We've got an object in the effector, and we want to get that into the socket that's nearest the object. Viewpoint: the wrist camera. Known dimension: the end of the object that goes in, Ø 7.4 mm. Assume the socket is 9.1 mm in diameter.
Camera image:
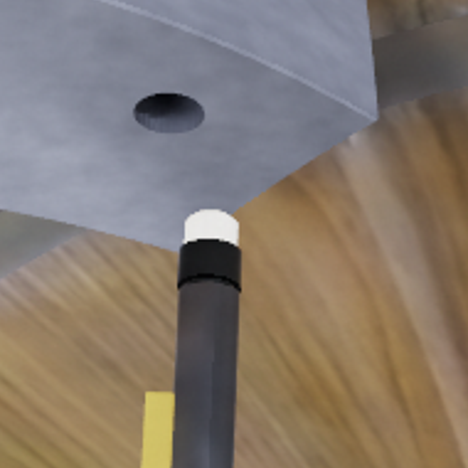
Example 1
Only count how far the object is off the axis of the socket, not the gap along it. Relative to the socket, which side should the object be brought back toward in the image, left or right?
Left
